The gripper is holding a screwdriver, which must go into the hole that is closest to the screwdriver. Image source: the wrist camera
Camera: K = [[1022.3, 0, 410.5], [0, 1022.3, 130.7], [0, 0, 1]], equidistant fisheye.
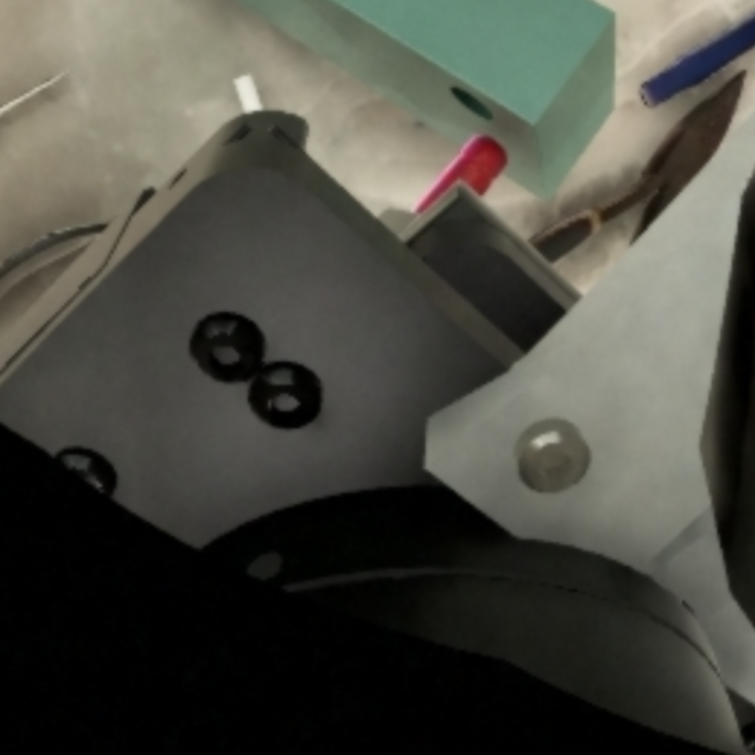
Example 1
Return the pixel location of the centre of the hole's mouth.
[471, 103]
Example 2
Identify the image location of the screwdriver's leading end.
[497, 141]
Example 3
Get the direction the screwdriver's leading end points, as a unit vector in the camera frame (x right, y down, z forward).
[0.63, -0.76, 0.12]
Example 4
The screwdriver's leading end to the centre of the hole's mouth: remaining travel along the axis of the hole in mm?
2.4 mm
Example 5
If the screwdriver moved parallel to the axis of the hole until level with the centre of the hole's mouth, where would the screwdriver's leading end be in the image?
[504, 131]
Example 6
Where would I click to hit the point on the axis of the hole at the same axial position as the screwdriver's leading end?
[464, 113]
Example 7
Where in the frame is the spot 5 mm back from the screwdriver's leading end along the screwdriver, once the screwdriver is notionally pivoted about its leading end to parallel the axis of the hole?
[481, 163]
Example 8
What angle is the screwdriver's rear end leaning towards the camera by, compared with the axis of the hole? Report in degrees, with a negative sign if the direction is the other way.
-4
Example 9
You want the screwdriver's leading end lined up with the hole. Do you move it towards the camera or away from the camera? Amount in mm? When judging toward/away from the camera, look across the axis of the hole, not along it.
towards, 2.1 mm
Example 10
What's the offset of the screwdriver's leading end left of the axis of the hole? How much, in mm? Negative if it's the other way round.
-7.9
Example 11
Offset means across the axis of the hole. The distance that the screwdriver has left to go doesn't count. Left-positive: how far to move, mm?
7.9 mm
